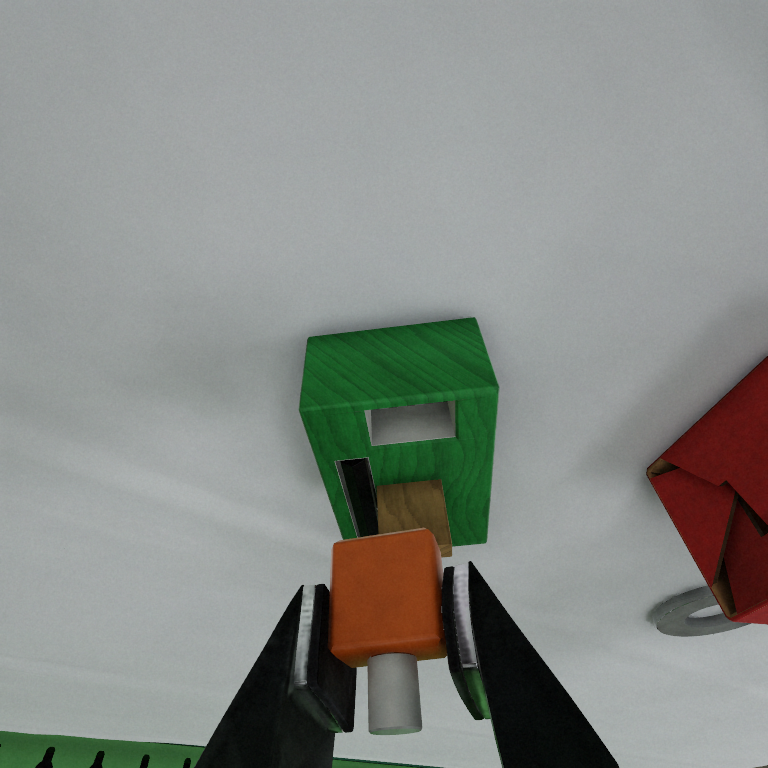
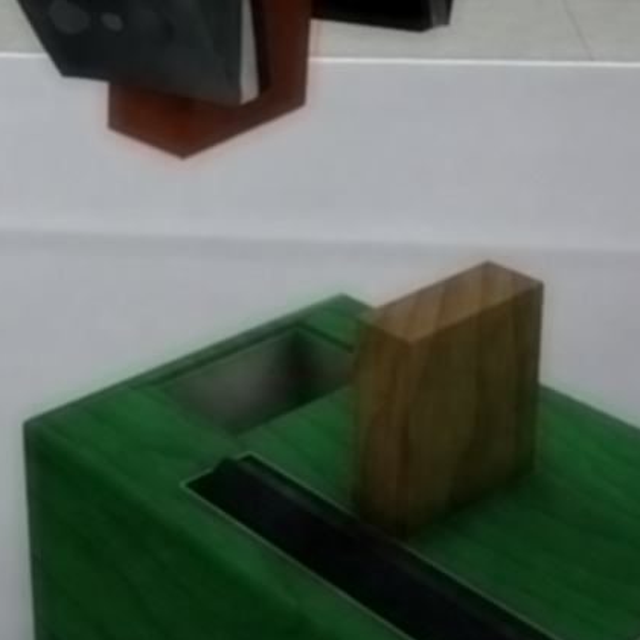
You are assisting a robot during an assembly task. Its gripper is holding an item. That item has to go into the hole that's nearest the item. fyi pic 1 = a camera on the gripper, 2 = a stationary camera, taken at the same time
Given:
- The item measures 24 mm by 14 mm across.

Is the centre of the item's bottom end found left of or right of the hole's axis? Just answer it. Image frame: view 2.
Left
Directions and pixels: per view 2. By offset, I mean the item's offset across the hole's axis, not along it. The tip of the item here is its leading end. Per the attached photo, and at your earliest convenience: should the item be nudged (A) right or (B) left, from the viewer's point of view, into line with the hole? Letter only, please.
A
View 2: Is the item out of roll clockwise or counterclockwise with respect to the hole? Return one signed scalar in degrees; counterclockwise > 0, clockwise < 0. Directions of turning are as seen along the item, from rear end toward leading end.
+8
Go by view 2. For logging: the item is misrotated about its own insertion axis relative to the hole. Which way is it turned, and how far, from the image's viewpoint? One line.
counterclockwise 8 degrees
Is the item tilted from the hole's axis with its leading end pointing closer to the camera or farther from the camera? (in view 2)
Farther
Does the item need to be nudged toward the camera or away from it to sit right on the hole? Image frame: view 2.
Away from it
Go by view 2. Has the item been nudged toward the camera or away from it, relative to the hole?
Toward it
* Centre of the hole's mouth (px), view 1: (411, 426)
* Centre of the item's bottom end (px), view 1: (386, 542)
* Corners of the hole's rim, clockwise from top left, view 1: (363, 411), (456, 401), (456, 439), (370, 448)
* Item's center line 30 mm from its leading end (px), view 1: (393, 693)
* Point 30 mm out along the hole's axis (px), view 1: (422, 516)
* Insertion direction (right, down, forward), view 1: [-0.05, -0.68, 0.74]
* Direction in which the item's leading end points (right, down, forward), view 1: [-0.04, -0.74, 0.67]
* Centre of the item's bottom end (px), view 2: (207, 124)
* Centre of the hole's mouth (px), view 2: (268, 373)
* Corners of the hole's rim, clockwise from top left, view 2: (149, 382), (298, 321), (386, 365), (235, 434)
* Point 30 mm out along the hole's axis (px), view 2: (268, 158)
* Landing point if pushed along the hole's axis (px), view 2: (211, 395)
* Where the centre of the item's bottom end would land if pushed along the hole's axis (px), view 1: (380, 428)
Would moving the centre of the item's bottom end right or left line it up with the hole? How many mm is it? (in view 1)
Right, 9.4 mm
